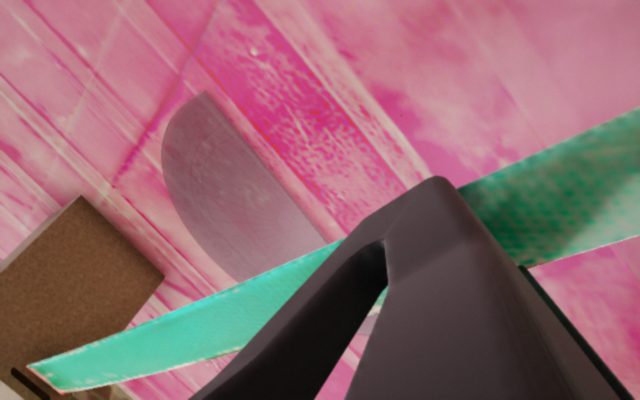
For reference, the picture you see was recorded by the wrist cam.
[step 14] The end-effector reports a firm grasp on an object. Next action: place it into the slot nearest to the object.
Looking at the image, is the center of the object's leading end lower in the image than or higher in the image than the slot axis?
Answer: Higher
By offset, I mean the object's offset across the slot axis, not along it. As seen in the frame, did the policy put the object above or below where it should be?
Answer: Above
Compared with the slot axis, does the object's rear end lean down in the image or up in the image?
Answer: Up
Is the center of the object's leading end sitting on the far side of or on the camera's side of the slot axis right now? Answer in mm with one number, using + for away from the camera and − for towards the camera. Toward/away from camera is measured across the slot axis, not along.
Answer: 4
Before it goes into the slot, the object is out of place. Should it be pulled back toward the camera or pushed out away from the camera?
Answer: Pulled back
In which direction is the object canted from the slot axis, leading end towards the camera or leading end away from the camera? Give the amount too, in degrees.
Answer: Away, 1°
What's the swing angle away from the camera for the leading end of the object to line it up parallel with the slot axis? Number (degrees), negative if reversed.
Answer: -1
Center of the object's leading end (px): [44, 379]
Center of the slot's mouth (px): [30, 385]
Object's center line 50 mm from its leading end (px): [103, 357]
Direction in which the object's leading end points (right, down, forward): [-0.63, 0.32, 0.71]
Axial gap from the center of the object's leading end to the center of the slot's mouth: 3 mm
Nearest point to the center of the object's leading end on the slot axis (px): [33, 385]
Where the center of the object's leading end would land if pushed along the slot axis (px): [42, 380]
